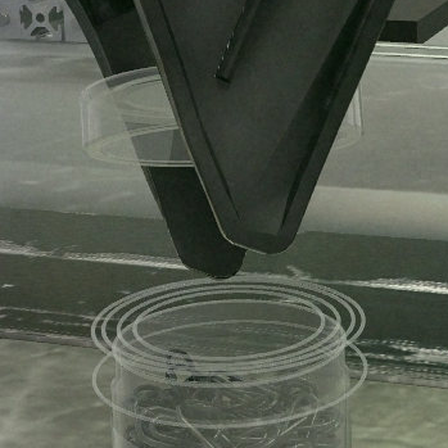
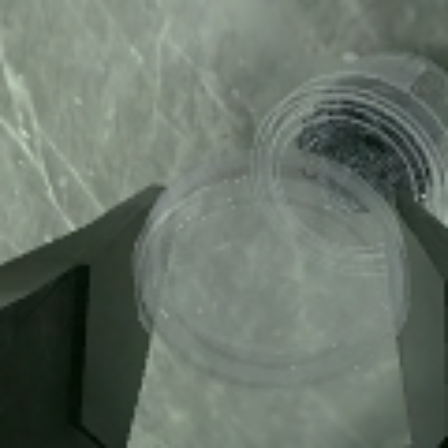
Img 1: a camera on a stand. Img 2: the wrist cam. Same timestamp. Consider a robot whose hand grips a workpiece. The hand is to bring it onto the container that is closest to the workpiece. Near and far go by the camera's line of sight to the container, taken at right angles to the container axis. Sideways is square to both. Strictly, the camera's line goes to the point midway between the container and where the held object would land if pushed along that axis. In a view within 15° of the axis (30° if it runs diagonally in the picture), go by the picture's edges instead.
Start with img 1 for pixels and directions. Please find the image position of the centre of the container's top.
(229, 319)
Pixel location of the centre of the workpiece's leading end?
(225, 145)
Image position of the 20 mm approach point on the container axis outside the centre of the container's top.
(226, 231)
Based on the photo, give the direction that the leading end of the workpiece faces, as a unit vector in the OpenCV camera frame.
[0.08, 0.99, -0.12]
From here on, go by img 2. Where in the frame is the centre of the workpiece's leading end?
(272, 261)
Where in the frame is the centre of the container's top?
(342, 187)
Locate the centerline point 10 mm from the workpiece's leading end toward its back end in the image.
(269, 291)
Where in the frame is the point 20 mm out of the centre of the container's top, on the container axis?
(314, 221)
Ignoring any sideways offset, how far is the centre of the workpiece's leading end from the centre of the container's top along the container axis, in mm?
39.6 mm
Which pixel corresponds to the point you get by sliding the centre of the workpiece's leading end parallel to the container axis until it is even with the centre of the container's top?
(335, 185)
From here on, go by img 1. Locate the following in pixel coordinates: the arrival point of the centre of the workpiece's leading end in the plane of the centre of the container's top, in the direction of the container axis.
(231, 322)
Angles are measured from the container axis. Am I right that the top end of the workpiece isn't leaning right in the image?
Yes
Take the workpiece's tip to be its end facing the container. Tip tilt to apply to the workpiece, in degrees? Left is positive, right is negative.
+2°
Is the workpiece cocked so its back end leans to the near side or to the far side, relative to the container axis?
far side
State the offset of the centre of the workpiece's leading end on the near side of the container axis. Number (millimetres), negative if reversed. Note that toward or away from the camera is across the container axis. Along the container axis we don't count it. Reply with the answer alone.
2.1
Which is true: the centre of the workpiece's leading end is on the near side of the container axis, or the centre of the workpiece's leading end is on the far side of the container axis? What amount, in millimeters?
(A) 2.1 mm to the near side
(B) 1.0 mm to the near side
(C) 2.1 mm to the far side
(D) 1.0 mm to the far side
A
